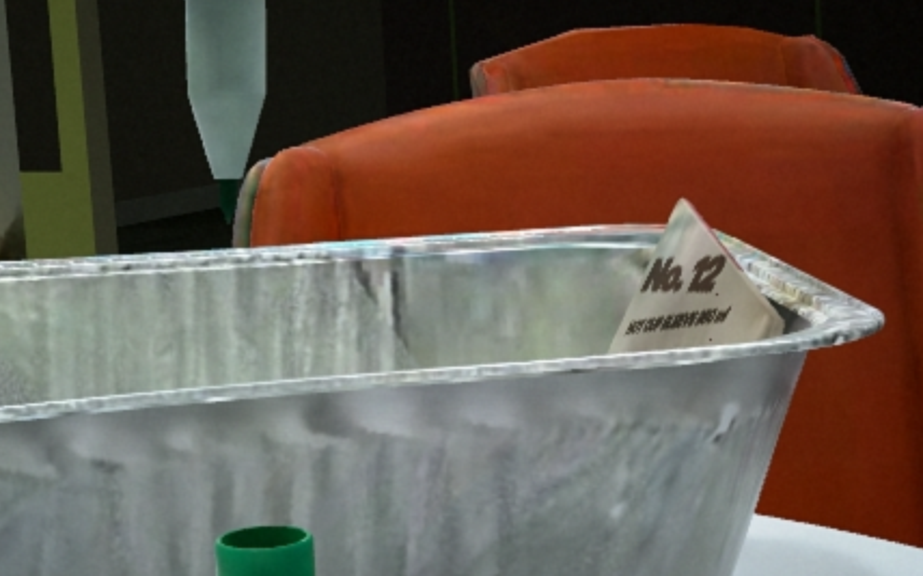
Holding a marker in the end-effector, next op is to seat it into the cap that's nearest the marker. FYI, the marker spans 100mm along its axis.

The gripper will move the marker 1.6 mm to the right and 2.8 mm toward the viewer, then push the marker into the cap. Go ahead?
Not yet. Tilt the marker's tail end 3 deg to the left and 2 deg toward the viewer, pivoting on its bottom. Then make that move, and slide it straight in.
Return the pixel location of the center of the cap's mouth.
(263, 537)
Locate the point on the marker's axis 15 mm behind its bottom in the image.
(226, 84)
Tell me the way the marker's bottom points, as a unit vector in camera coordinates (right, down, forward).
[0.01, 0.99, 0.13]
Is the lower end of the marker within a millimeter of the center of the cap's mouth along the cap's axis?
no
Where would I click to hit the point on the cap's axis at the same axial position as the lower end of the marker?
(244, 227)
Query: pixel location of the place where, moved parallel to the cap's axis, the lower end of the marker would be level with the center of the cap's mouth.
(248, 532)
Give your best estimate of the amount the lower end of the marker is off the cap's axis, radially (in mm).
3.3
